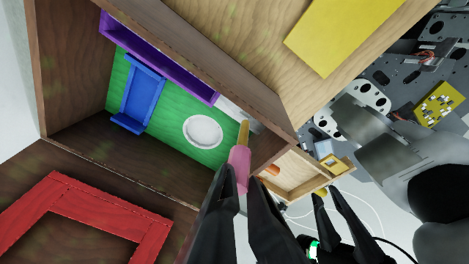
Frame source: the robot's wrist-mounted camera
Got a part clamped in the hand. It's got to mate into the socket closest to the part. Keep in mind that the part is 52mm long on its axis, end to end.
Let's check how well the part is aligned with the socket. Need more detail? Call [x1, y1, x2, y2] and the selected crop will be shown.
[190, 70, 290, 170]
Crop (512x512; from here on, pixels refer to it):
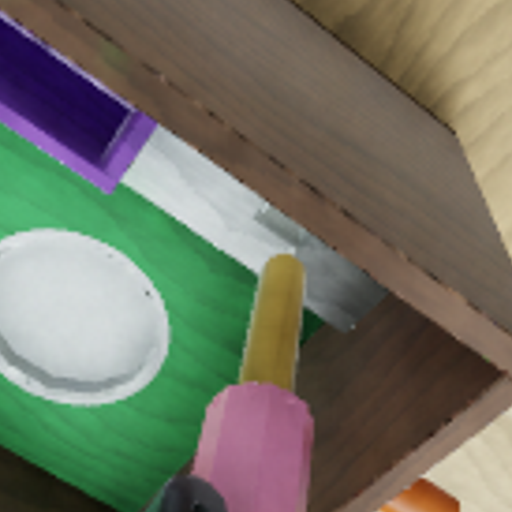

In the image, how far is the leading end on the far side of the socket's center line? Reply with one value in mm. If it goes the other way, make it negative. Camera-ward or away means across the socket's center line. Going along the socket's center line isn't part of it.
+2.3

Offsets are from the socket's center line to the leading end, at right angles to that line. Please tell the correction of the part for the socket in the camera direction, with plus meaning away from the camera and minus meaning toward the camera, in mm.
-2.3 mm

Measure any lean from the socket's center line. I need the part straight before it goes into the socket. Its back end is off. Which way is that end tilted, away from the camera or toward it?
Away from the camera.
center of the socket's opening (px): [295, 213]
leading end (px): [285, 261]
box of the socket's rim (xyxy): [256, 177, 334, 248]
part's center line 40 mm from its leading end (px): [248, 497]
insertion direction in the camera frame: [0.11, -0.54, 0.83]
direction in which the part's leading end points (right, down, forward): [0.15, -0.64, 0.75]
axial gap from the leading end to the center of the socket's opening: 10.8 mm
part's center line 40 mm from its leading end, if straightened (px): [267, 462]
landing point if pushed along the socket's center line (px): [288, 227]
